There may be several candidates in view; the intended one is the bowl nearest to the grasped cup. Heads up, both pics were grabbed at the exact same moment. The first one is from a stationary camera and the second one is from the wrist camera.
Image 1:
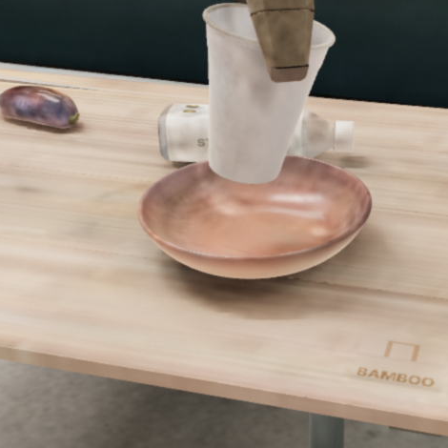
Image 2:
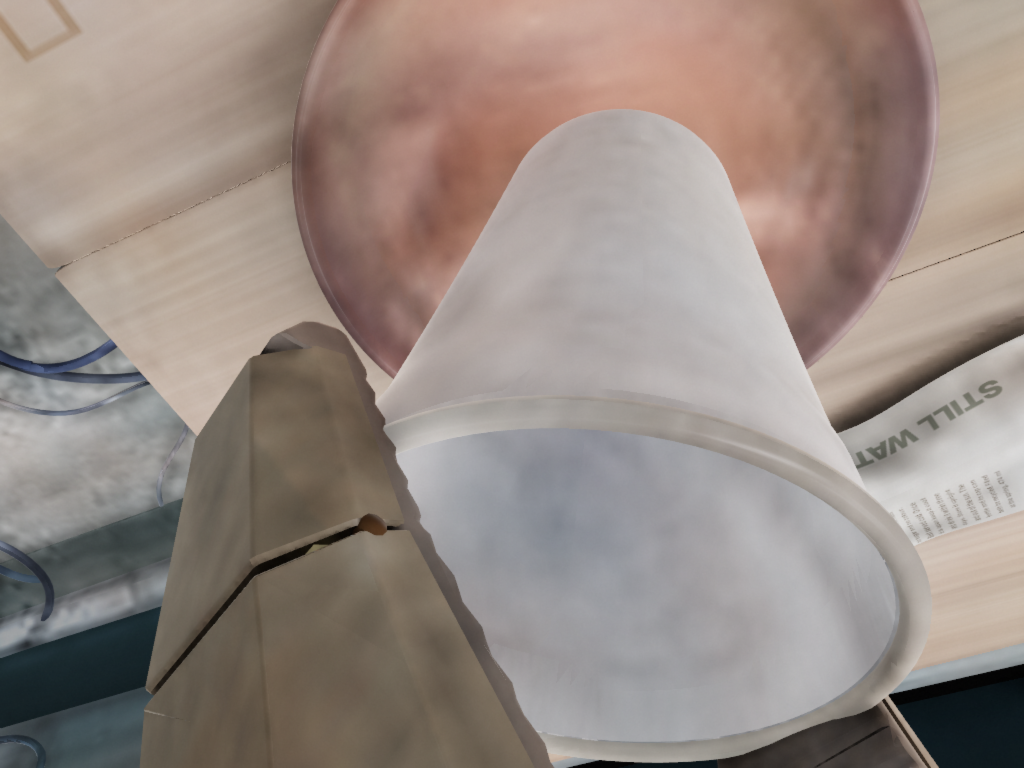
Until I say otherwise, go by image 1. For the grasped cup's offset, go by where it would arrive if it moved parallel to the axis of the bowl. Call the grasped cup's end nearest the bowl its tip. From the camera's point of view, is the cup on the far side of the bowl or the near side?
The near side
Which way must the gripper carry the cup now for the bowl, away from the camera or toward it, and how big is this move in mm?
Away from the camera, 16 mm.
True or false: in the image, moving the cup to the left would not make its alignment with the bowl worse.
False
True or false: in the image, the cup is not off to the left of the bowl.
False
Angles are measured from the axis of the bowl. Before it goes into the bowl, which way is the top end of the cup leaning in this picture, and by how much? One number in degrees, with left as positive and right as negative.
-12°
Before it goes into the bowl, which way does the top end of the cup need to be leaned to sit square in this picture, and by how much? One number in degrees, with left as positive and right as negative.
12°
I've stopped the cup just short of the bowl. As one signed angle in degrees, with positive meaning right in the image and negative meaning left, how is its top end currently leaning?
12°
